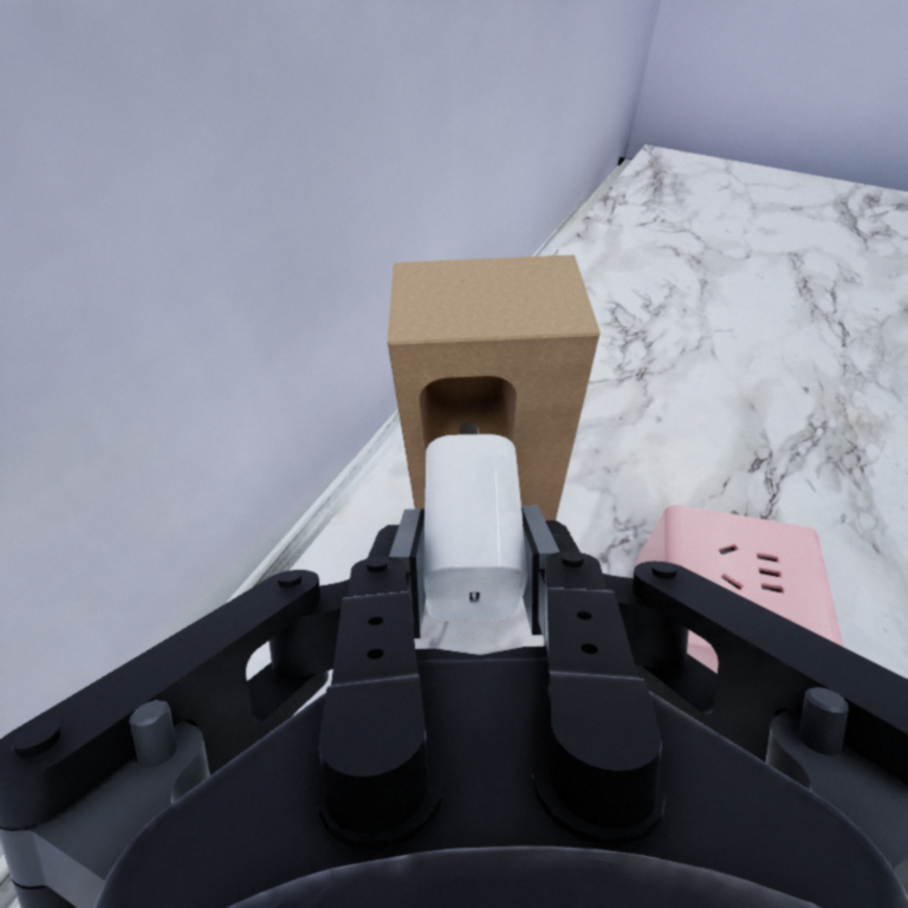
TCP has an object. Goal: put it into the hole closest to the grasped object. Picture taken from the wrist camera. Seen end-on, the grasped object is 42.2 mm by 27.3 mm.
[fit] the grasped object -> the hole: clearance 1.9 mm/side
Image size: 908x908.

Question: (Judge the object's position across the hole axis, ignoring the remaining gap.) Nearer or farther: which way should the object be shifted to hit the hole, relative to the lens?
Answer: Nearer
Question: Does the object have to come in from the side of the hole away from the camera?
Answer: Yes
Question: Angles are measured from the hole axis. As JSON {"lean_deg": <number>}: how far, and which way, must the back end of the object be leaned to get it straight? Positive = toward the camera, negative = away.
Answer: {"lean_deg": 3}
